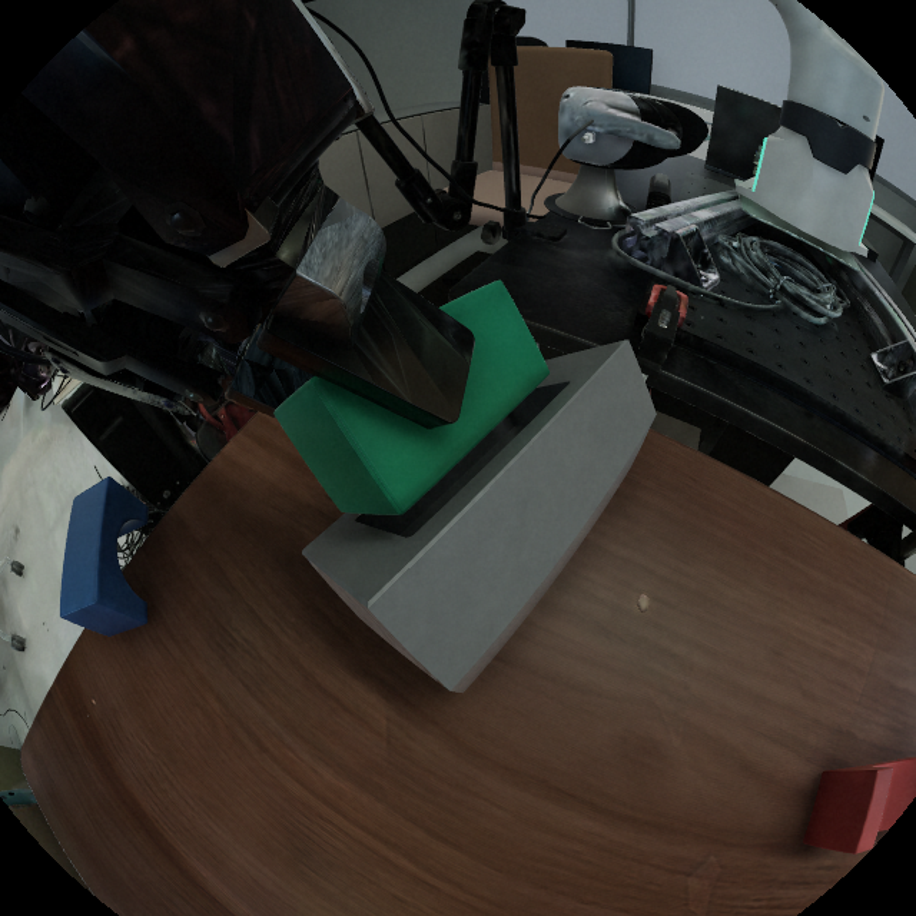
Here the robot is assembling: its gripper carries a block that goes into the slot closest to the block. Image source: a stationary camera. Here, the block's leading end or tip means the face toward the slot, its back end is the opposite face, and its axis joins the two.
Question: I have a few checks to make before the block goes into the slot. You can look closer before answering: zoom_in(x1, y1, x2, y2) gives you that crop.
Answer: zoom_in(200, 230, 660, 690)
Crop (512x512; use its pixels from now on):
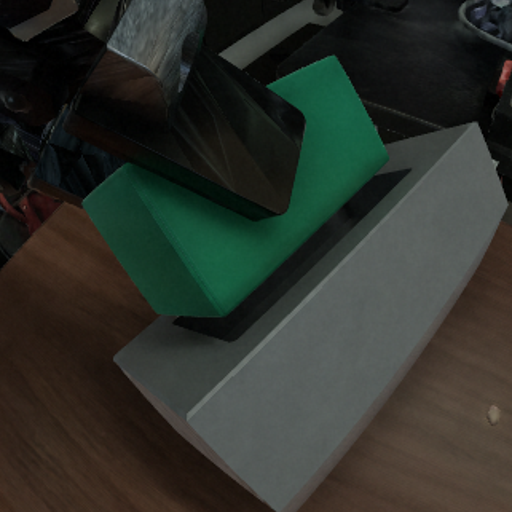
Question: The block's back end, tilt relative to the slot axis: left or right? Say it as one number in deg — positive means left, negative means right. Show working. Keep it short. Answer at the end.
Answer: Leading end at (282, 231)
10 mm back along its center line: (259, 192)
If it were straight, that would be at (259, 193)
The difference has a component of 0.5 px right
At about 4.69 px/mm, that's 0.5 / 4.69 = 0.1 mm
Its back end leans asin(0.1 / 10) = 1° that way, so its leading end points left
Answer: -1
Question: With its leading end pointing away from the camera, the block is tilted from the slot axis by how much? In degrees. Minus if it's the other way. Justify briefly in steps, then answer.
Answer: If it were straight, the block would be seen about 74° from end-on
It's seen about 75° from end-on
Its back end leans 75 - 74 = 1° away from the camera, so its leading end points towards the camera
Answer: -1
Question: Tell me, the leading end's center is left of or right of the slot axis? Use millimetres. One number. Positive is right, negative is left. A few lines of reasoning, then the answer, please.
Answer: Leading end at (282, 231), slot at (296, 242)
Gap along the axis ≈ 4.2 mm
Pushed straight in, it lands at (291, 247)
Its miss has a component of 6.9 px left
Scale that way ≈ 4.49 px/mm
Offset = 6.9 / 4.49 = 1.5 mm
Answer: -1.5
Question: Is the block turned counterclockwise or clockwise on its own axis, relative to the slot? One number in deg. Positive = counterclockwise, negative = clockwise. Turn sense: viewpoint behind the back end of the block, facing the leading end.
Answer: 6
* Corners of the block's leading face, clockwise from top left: (156, 316), (313, 182), (393, 158), (225, 321)
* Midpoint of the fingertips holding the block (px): (235, 190)
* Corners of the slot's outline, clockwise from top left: (170, 323), (333, 184), (414, 167), (233, 344)
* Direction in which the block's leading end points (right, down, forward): [0.48, 0.82, 0.31]
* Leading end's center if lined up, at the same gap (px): (287, 227)
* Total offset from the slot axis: 1.8 mm
